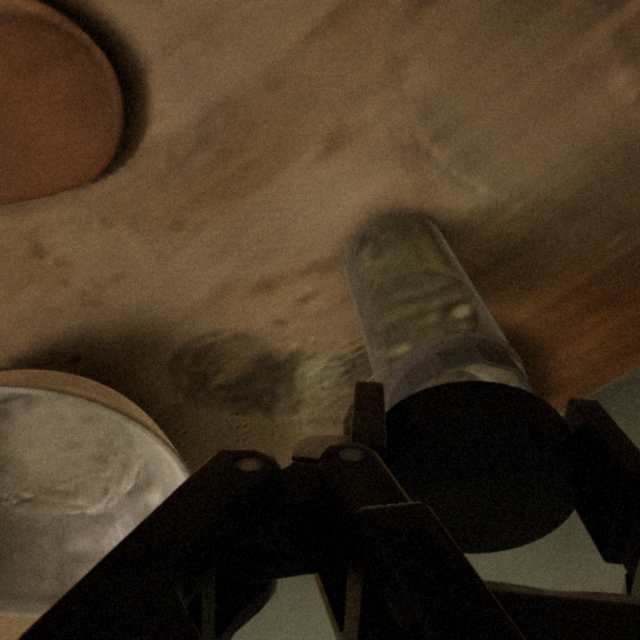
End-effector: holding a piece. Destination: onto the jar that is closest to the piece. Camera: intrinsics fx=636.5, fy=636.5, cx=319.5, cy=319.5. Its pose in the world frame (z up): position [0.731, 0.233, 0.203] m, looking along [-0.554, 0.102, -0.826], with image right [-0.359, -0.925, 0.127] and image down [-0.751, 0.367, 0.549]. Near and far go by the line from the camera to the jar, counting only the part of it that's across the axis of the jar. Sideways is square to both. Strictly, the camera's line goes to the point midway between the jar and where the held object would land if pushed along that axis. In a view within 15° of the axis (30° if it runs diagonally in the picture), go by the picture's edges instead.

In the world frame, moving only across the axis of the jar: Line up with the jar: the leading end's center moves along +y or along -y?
-y
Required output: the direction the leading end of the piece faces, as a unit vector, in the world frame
[-0.02, -0.22, -0.97]
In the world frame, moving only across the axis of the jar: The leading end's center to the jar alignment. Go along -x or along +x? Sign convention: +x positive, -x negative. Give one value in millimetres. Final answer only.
-17.2
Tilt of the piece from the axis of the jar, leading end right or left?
Right
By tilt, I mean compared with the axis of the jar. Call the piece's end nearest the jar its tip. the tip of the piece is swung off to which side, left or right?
right
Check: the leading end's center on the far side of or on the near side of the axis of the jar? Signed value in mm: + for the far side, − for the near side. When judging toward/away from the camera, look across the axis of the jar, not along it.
-17.4
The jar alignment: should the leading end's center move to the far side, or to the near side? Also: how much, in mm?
Far side, 17.4 mm
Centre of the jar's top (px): (465, 418)
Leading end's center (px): (467, 453)
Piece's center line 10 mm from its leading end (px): (471, 485)
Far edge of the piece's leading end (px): (494, 512)
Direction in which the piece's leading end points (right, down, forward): [0.09, -0.60, 0.79]
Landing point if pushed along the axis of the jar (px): (437, 384)
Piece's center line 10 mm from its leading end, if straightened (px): (480, 483)
